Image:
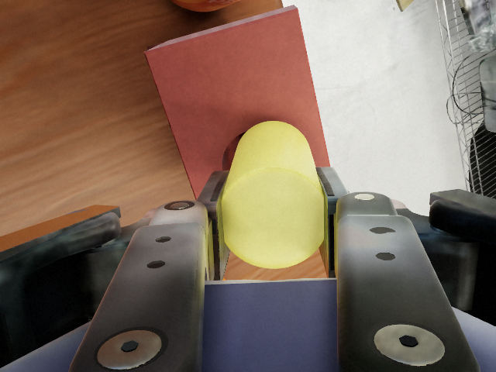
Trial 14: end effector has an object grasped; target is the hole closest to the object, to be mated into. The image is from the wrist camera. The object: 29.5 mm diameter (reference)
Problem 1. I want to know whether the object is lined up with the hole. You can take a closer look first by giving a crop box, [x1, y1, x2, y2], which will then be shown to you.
[190, 50, 410, 270]
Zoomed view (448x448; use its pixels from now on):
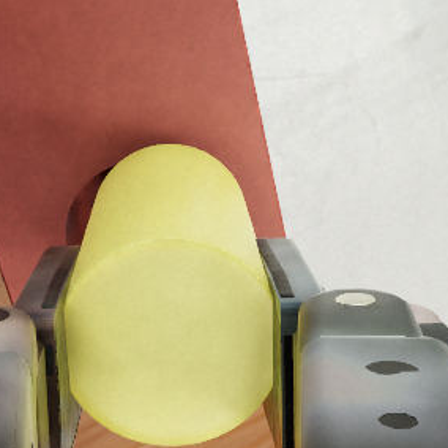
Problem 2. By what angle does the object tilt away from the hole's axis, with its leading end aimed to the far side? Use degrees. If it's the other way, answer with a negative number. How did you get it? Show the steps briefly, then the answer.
Leading end at [169, 219]
50 mm back along its center line: [169, 319]
If it were straight, that would be at [166, 345]
The difference has a component of 25.0 px to the near side
At about 6.31 px/mm, that's 25.0 / 6.31 = 4.0 mm
Its back end leans asin(4.0 / 50) = 5° that way, so its leading end points to the far side
So: +5
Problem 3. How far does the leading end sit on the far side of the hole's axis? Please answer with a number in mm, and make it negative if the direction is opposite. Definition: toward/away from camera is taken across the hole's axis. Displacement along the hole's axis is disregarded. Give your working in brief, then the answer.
Leading end at [169, 219], hole at [142, 236]
Gap along the axis ≈ 3.9 mm
Pushed straight in, it lands at [169, 212]
Its miss has a component of 25.1 px to the near side
Scale that way ≈ 4.72 px/mm
Offset = 25.1 / 4.72 = 5.3 mm
So: -5.3
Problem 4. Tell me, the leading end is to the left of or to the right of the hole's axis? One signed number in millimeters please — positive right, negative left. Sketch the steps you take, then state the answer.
Leading end at [169, 219], hole at [142, 236]
Gap along the axis ≈ 3.9 mm
Pushed straight in, it lands at [169, 212]
Its miss has a component of 25.2 px right
Scale that way ≈ 5.04 px/mm
Offset = 25.2 / 5.04 = 5.0 mm
So: +5.0
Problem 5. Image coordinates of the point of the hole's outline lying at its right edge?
[220, 240]
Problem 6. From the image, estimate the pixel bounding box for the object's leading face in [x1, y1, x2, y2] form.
[93, 144, 245, 290]
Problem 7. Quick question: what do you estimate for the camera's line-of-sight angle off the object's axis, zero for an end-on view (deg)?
16 deg
